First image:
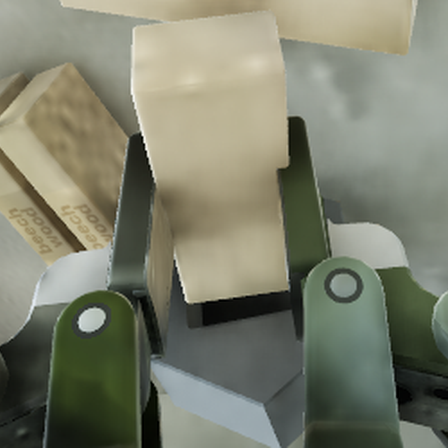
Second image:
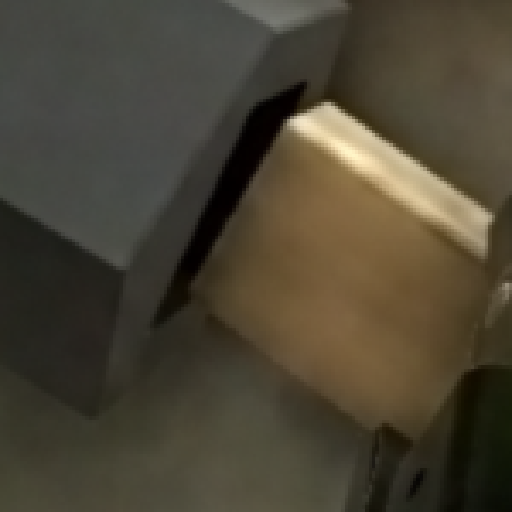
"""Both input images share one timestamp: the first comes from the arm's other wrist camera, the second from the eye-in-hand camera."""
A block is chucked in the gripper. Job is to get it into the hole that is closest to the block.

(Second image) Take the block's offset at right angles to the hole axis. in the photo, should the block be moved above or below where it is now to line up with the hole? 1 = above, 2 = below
2
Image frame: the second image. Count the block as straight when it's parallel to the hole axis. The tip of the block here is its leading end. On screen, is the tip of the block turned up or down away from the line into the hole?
up
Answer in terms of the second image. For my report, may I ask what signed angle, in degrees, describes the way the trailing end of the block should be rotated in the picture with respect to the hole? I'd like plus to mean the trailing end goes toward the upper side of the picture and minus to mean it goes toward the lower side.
+4.5°
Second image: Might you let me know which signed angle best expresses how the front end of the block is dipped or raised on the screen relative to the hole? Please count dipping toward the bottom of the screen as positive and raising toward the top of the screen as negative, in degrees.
-4.5°
